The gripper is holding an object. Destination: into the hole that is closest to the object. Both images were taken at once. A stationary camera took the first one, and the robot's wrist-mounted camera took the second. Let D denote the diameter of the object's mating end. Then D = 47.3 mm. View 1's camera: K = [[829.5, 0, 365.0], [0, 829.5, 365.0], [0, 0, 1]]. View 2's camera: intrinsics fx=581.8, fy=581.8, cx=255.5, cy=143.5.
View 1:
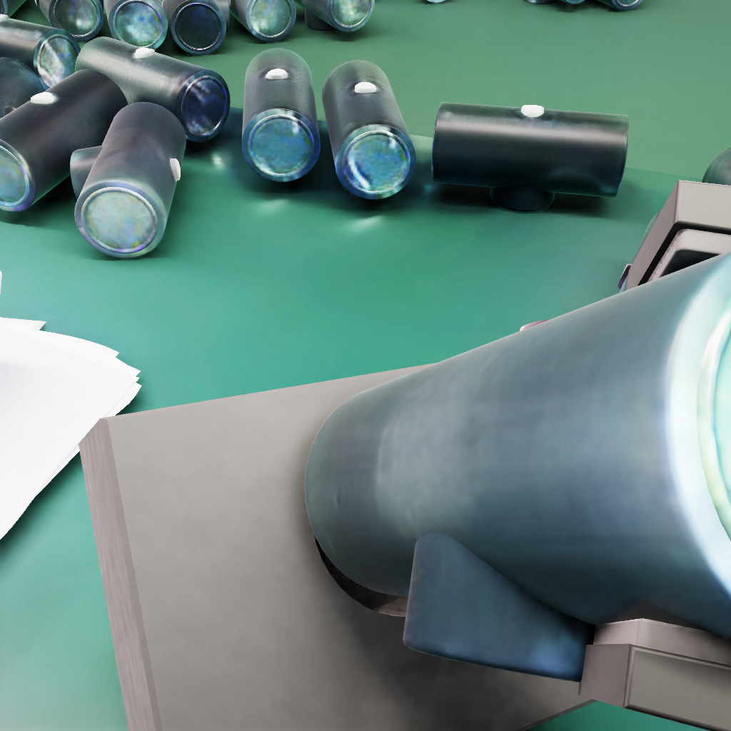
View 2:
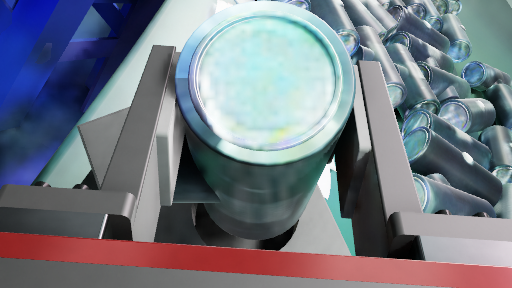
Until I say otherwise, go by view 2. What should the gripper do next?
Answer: Shift the object 4 mm left and 7 mm toward the bottom of the picture. Then push it straight in.

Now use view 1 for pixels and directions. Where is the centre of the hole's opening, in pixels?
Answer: (406, 511)

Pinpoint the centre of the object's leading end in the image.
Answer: (398, 487)

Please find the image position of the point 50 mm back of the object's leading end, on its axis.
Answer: (524, 473)

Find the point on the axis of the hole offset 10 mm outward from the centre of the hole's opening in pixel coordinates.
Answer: (426, 509)

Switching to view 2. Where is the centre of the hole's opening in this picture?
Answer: (246, 206)

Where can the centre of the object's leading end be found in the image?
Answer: (255, 186)

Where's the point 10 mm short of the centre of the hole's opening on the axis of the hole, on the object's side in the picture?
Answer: (246, 201)

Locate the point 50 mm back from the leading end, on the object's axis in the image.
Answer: (258, 150)

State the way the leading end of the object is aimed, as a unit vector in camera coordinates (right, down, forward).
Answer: [-0.03, 0.33, 0.94]

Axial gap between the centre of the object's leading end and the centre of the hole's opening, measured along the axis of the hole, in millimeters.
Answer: 9 mm

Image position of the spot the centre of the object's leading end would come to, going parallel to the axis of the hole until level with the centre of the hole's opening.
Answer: (254, 191)

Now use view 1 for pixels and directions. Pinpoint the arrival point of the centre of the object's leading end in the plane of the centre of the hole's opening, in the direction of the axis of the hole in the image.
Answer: (383, 489)
